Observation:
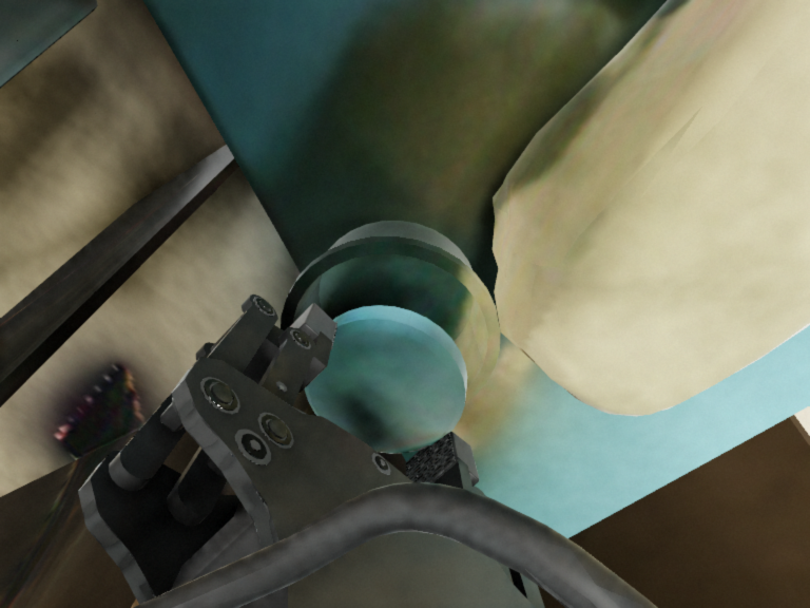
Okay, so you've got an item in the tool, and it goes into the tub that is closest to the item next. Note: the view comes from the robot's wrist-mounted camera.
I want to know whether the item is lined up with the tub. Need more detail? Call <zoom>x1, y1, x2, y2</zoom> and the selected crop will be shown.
<zoom>160, 70, 610, 520</zoom>
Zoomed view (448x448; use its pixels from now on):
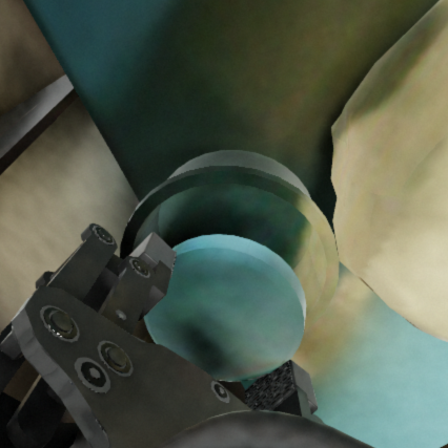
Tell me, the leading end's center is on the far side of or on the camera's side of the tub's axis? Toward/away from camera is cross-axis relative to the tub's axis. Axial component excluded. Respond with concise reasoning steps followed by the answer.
Leading end at [228, 299], tub at [228, 270]
Gap along the axis ≈ 28.5 mm
Pushed straight in, it lands at [235, 245]
Its miss has a component of 25.4 px towards the camera
Scale that way ≈ 2.58 px/mm
Offset = 25.4 / 2.58 = 9.8 mm
Answer: camera's side
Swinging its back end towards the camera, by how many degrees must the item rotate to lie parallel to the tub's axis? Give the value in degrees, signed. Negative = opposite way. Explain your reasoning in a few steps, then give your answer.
Leading end at [228, 299]
10 mm back along its center line: [221, 321]
If it were straight, that would be at [225, 322]
The difference has a component of 0.6 px towards the camera
At about 2.93 px/mm, that's 0.6 / 2.93 = 0.2 mm
Its back end leans asin(0.2 / 10) = 1° that way, so its leading end points away from the camera
Answer: -1
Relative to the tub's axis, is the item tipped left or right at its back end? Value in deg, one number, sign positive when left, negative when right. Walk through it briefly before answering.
Leading end at [228, 299]
10 mm back along its center line: [221, 321]
If it were straight, that would be at [225, 322]
The difference has a component of 3.9 px left
At about 3.76 px/mm, that's 3.9 / 3.76 = 1.0 mm
Its back end leans asin(1.0 / 10) = 6° that way, so its leading end points right
Answer: 6
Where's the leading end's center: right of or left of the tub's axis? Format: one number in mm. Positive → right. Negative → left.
1.0
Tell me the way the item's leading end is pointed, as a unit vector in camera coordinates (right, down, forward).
[0.16, -0.48, 0.86]
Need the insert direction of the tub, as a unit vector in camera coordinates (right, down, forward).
[0.06, -0.51, 0.86]
